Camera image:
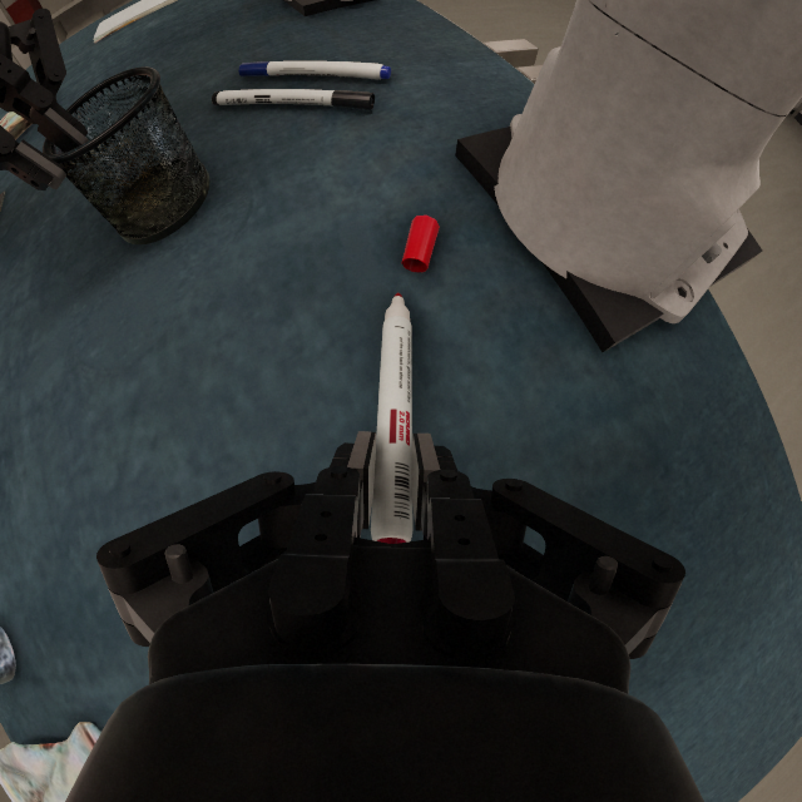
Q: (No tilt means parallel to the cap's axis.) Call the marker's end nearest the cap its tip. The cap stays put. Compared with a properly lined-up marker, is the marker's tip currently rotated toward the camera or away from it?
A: The tip is rotated 23° away from the camera.

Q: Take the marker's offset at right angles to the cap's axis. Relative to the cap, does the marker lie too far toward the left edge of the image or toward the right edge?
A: It lies too far toward the left edge.

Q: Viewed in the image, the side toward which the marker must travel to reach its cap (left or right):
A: Right

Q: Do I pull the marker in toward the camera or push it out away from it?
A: Pull it in toward the camera, 2.9 mm.

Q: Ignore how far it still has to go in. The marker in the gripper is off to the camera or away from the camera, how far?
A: Away from the camera, 2.9 mm.

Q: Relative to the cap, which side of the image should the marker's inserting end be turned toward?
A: Right

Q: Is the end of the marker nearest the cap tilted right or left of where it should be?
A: left

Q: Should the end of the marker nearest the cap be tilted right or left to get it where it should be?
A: right
